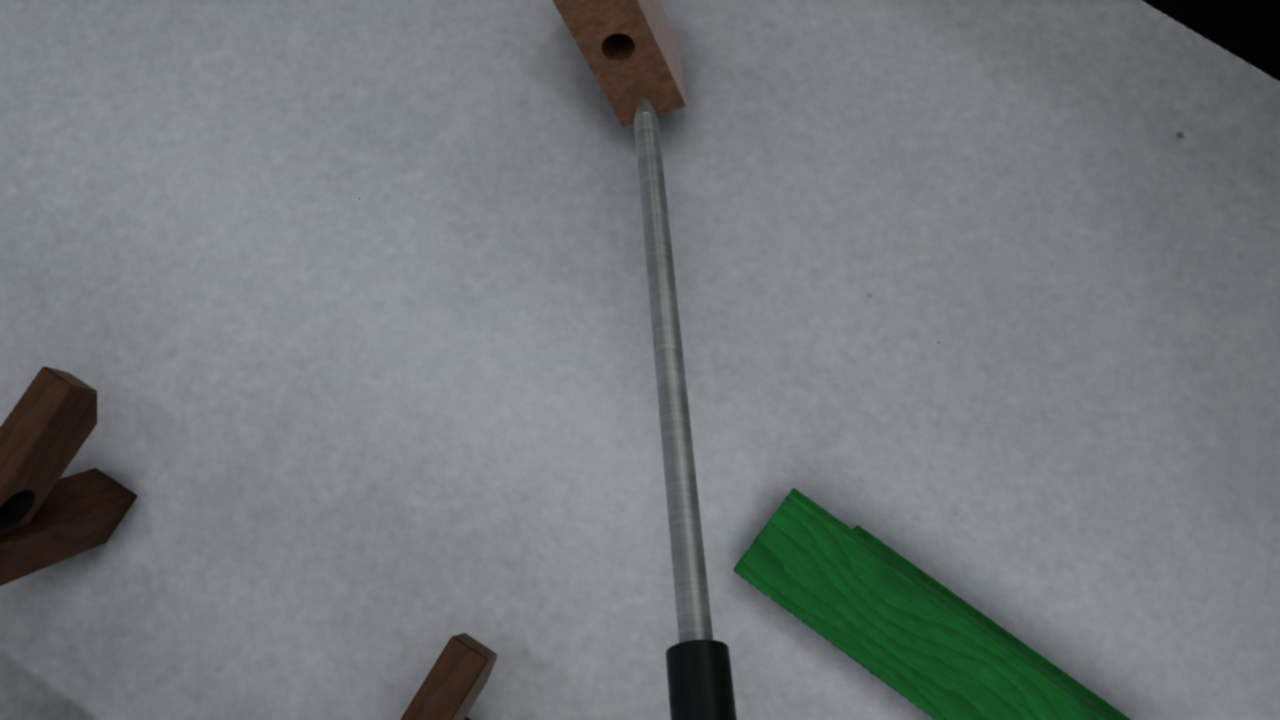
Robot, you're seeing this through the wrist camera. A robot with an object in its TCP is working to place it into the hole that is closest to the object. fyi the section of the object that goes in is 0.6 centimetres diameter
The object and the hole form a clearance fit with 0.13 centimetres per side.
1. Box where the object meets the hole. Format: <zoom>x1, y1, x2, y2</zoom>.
<zoom>510, 0, 750, 240</zoom>
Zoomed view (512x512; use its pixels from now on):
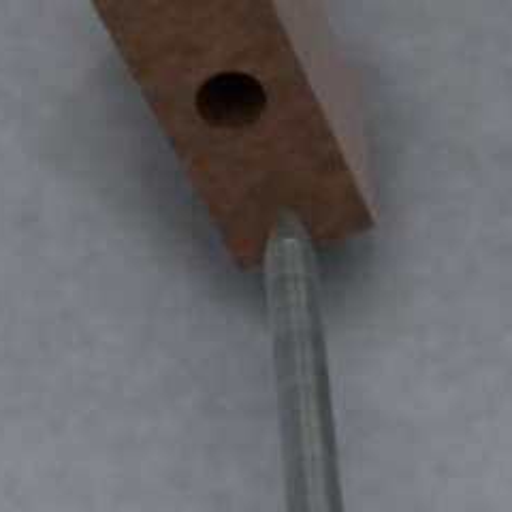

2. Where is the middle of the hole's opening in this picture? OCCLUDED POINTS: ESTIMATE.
[231, 100]

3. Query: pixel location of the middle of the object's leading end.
[286, 217]

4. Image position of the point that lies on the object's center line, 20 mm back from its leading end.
[298, 340]

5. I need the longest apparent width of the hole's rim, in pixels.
71

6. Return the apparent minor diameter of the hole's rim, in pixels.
57

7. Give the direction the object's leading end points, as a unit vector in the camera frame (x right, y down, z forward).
[-0.06, -0.83, 0.55]

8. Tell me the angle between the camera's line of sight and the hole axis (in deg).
39.3

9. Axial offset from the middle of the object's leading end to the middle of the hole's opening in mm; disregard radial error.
17 mm

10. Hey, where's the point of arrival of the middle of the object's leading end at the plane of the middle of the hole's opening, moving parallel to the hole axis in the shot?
[277, 119]

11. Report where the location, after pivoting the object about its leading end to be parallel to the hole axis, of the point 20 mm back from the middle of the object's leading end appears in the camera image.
[297, 340]

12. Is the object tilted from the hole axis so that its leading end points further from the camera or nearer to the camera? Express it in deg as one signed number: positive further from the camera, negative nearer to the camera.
+0.1

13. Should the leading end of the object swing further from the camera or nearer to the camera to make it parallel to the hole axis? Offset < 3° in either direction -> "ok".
ok

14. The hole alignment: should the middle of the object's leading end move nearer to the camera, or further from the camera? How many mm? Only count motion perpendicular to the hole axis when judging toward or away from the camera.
3 mm nearer

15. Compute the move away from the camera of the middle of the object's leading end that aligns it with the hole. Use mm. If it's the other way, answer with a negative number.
-3

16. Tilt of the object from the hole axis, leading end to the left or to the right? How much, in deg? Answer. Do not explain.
0.1° left
